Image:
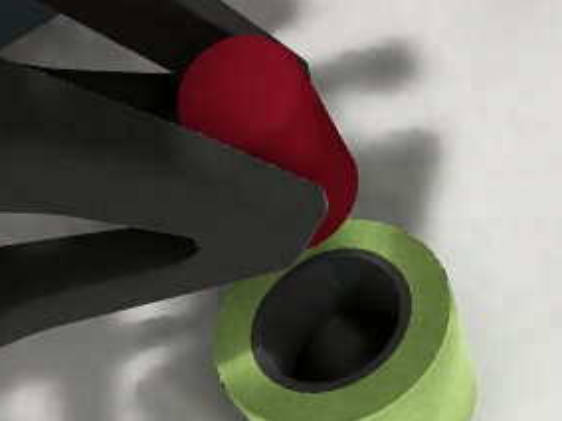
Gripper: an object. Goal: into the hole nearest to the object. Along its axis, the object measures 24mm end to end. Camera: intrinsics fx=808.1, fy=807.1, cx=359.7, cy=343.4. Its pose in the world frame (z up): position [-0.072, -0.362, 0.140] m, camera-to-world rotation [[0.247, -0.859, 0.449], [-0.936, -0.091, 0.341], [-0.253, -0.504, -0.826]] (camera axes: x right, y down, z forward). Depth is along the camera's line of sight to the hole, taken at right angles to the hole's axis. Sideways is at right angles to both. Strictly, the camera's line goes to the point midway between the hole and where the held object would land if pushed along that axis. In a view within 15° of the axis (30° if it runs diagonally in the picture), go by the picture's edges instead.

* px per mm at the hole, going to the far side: 5.5
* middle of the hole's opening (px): [328, 316]
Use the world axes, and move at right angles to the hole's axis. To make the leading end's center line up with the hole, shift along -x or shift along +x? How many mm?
10.7 mm -x
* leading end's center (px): [298, 194]
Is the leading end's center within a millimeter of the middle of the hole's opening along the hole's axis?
no
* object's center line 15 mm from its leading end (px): [258, 137]
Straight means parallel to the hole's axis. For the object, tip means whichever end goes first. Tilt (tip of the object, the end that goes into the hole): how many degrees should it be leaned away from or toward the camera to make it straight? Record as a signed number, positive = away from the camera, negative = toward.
-13°
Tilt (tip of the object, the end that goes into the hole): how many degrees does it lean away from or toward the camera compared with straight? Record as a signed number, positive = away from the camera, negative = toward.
13°
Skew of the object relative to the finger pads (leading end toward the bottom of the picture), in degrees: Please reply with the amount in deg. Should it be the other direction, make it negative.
-5
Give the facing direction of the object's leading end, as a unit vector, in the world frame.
[0.24, 0.06, -0.97]
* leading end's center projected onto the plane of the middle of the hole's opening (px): [327, 255]
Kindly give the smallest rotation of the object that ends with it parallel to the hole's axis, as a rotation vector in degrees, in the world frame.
[-3, 14, 0]
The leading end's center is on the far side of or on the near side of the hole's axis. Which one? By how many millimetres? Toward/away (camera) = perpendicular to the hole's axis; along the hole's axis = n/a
10.4 mm to the far side
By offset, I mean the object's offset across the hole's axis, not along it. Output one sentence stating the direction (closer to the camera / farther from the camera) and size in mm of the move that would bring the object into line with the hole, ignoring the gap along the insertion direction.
Move it 10.4 mm closer to the camera.
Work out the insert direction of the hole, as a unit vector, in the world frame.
[0.00, 0.00, -1.00]
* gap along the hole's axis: 14.3 mm
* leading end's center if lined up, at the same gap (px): [296, 258]
